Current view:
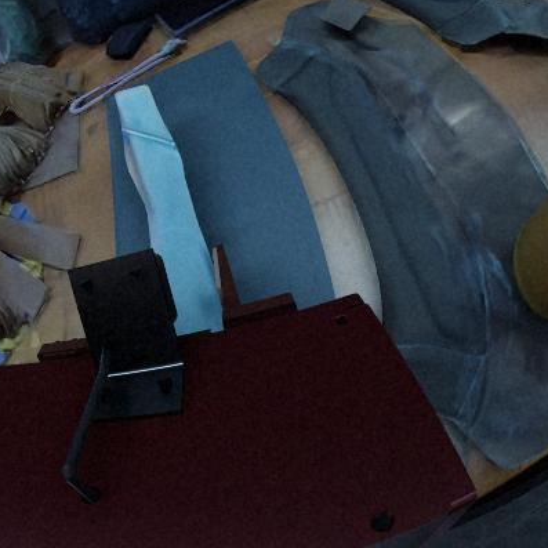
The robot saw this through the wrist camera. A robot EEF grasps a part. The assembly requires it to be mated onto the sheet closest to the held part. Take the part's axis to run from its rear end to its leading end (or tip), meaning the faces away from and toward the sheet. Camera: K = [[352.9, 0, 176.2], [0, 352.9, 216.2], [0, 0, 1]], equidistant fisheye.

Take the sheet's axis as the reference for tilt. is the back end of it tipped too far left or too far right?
right

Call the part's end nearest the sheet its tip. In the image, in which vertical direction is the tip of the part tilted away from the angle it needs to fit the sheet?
Up

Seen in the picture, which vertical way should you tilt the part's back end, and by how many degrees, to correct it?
Up, 10°

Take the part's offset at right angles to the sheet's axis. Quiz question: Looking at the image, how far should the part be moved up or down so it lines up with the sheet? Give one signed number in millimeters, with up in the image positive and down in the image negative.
+6.8 mm

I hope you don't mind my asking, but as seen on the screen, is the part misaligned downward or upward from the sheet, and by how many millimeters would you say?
Downward, 6.8 mm

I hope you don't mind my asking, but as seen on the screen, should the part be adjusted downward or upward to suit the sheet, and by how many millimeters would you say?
Upward, 6.8 mm

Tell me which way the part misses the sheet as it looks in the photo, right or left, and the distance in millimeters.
Left, 4.6 millimeters

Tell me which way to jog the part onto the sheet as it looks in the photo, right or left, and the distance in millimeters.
Right, 4.6 millimeters
